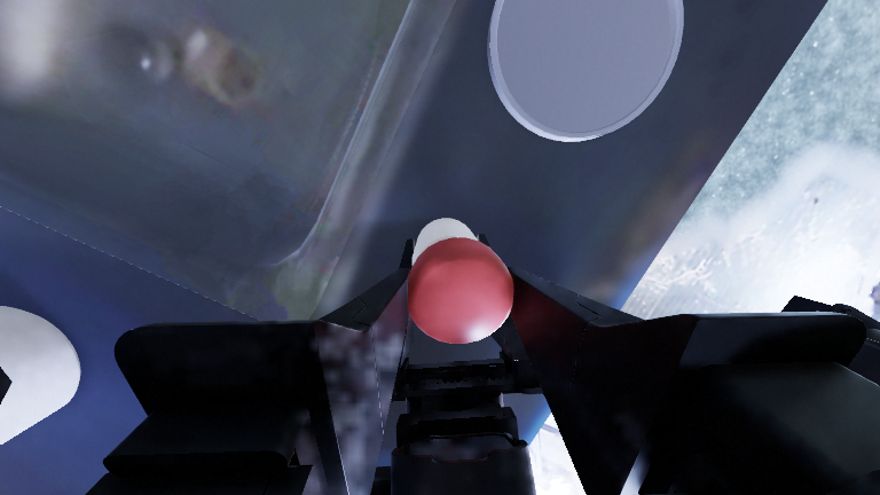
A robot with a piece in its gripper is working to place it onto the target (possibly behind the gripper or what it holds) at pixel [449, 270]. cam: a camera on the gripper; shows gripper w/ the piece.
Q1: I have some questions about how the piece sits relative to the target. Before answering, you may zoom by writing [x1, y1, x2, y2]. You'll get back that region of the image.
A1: [400, 220, 540, 360]
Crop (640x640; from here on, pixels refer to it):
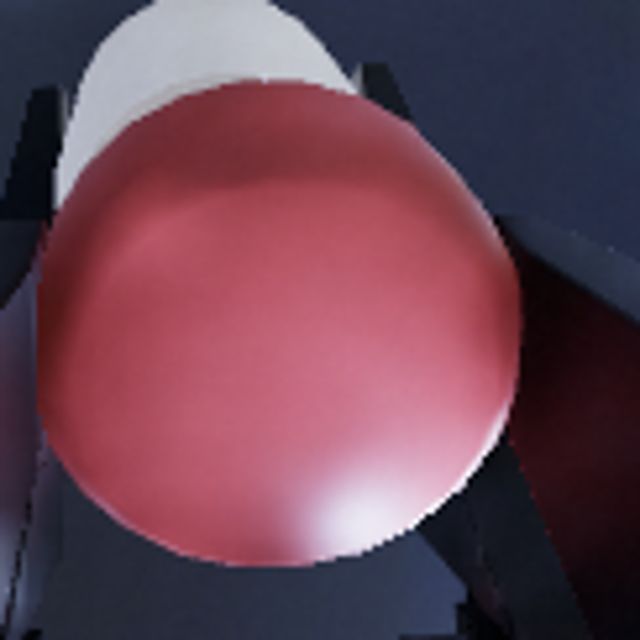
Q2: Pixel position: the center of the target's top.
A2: (228, 230)
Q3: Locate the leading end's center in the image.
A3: (263, 295)
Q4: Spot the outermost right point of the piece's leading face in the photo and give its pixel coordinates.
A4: (484, 251)
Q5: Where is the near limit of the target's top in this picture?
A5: (197, 75)
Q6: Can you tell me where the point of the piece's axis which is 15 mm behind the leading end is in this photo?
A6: (283, 374)
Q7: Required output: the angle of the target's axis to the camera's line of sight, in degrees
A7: 17°
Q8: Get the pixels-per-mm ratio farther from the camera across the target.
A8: 9.0
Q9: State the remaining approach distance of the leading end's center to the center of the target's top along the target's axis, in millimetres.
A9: 16.8 mm
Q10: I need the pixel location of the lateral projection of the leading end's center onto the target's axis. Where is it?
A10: (237, 281)
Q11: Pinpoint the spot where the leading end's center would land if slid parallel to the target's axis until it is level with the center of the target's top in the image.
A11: (251, 242)
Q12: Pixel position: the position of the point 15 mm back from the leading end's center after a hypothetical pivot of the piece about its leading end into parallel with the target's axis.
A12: (277, 356)
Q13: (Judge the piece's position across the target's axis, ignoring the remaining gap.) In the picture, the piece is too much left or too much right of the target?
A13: Too much right
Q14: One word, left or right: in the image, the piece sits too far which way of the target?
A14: right
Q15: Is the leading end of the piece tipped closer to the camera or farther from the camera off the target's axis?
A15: closer
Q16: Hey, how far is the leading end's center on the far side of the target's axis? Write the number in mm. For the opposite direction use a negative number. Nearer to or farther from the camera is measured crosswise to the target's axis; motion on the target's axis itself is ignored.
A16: 1.8
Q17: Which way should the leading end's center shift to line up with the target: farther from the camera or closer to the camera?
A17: closer
